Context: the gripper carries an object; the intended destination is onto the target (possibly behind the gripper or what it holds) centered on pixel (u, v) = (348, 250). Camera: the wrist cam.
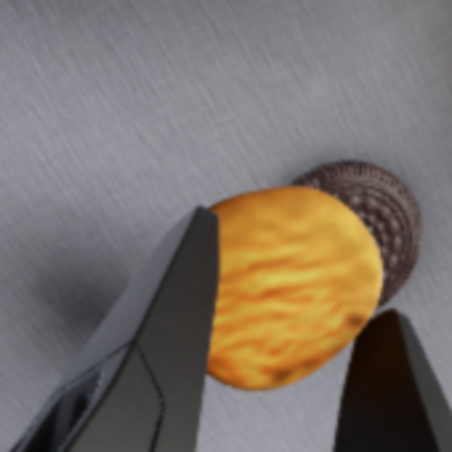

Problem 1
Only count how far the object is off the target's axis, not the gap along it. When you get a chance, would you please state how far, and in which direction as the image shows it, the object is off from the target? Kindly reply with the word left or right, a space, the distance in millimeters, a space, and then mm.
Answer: left 27.7 mm
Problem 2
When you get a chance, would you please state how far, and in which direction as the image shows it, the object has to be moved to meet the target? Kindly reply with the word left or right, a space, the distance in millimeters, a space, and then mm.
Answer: right 27.7 mm
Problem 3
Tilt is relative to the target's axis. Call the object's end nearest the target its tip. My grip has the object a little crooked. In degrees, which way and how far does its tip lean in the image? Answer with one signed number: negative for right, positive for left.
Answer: 3.3°
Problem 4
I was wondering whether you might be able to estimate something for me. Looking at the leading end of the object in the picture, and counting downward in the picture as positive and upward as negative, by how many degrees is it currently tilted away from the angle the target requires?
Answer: -7.1°
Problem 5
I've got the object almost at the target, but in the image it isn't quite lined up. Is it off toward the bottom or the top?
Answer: top
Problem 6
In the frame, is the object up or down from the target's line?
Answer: It's up from the line in the frame.
